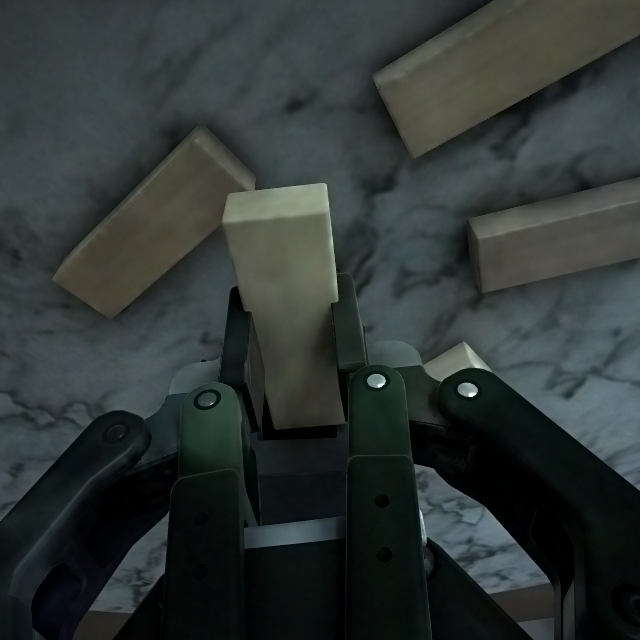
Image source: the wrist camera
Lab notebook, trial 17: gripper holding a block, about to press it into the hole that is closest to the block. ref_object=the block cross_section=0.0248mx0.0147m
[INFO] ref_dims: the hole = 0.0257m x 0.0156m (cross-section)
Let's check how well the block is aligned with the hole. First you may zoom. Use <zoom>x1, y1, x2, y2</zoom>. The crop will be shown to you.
<zoom>70, 120, 460, 510</zoom>
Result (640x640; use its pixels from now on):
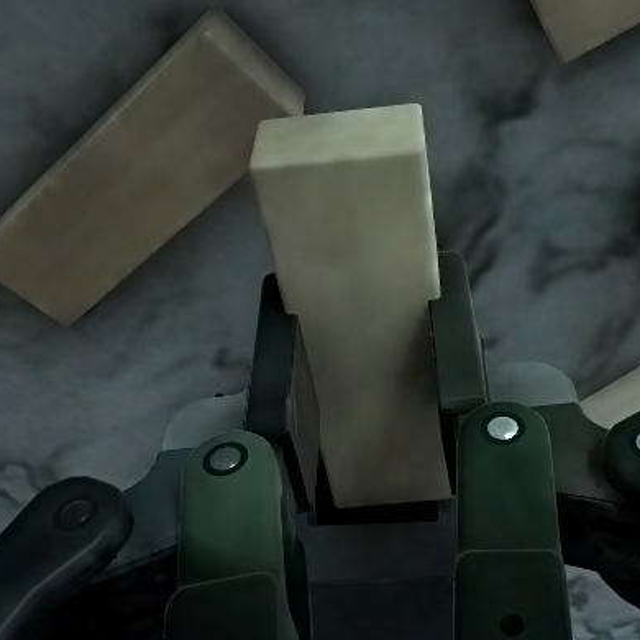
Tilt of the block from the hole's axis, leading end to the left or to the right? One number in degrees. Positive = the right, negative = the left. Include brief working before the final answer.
Leading end at x=398, y=476
50 mm back along its center line: x=362, y=274
If it were straight, that would be at x=393, y=270
The difference has a component of 31.0 px to the left
At about 6.14 px/mm, that's 31.0 / 6.14 = 5.0 mm
Its back end leans asin(5.0 / 50) = 6° that way, so its leading end points to the right
So: +6
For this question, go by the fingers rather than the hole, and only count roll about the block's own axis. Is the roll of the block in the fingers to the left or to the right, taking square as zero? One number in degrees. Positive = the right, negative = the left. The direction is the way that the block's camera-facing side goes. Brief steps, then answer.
Across its leading end, its midline runs from x=336, y=481 to x=460, y=470
Square in the fingers, that would run from x=336, y=482 to x=460, y=469
So it's rolled about 1° to the left
So: -1
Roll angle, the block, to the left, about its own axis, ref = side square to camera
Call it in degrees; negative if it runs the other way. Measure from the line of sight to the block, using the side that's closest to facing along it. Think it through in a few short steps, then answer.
Across its leading end, its midline runs from x=336, y=481 to x=460, y=470
Square to the camera, that would run from x=336, y=487 to x=459, y=464
So it's rolled about 7° to the left
So: +7
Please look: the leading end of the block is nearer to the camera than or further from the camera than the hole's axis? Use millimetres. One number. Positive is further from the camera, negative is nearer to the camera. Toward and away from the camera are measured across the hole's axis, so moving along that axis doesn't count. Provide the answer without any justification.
+0.5
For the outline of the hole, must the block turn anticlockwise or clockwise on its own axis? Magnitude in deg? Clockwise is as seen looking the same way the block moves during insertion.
1° anticlockwise
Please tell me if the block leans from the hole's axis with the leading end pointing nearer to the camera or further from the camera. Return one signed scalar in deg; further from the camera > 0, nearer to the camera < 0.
+1
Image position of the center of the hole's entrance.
x=372, y=492
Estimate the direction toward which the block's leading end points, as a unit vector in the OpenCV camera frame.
[0.11, 0.76, 0.64]
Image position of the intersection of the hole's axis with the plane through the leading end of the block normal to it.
x=372, y=479
